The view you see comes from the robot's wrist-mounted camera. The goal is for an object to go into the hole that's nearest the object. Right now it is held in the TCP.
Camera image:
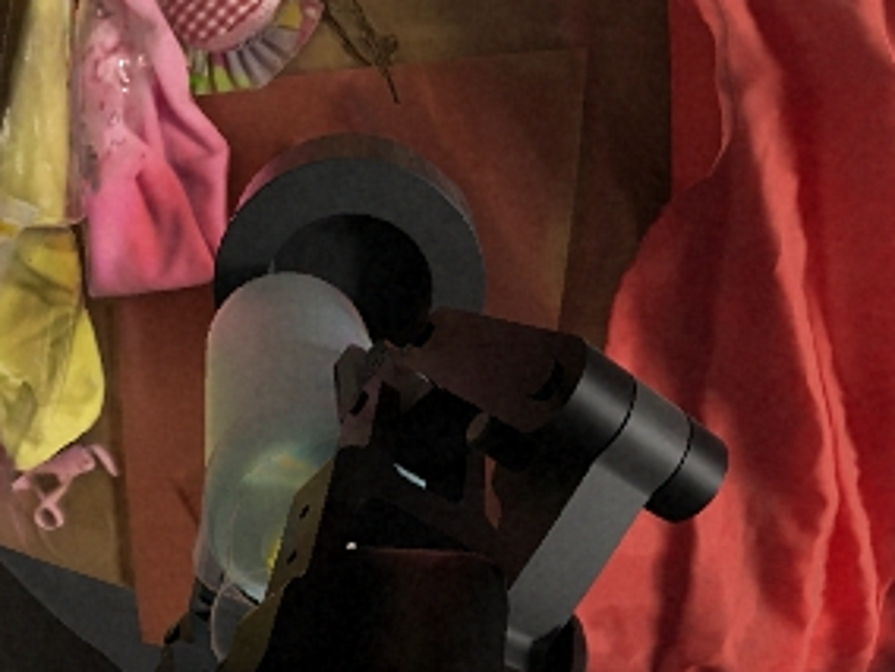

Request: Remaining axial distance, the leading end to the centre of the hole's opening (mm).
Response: Can't tell exactly at this size: probably 0 to 17 mm. A closer look would settle it.

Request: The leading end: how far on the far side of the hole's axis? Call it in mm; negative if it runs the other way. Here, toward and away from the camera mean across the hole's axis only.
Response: 15
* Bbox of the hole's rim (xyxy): [266, 213, 433, 366]
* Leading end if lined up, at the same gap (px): (349, 307)
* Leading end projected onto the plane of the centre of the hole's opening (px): (288, 327)

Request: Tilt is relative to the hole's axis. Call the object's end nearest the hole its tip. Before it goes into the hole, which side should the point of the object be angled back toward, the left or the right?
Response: It should be angled back toward the right.

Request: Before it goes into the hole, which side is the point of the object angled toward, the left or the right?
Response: It's angled toward the left.
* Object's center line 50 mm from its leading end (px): (299, 411)
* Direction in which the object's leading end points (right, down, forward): [-0.17, -0.21, 0.96]
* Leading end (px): (286, 343)

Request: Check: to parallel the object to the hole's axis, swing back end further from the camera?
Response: Yes
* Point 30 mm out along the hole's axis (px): (350, 330)
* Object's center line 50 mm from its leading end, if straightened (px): (273, 423)

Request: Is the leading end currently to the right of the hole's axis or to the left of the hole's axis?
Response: Left

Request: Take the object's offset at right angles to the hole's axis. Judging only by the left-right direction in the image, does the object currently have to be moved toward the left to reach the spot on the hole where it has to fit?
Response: No
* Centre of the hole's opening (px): (349, 292)
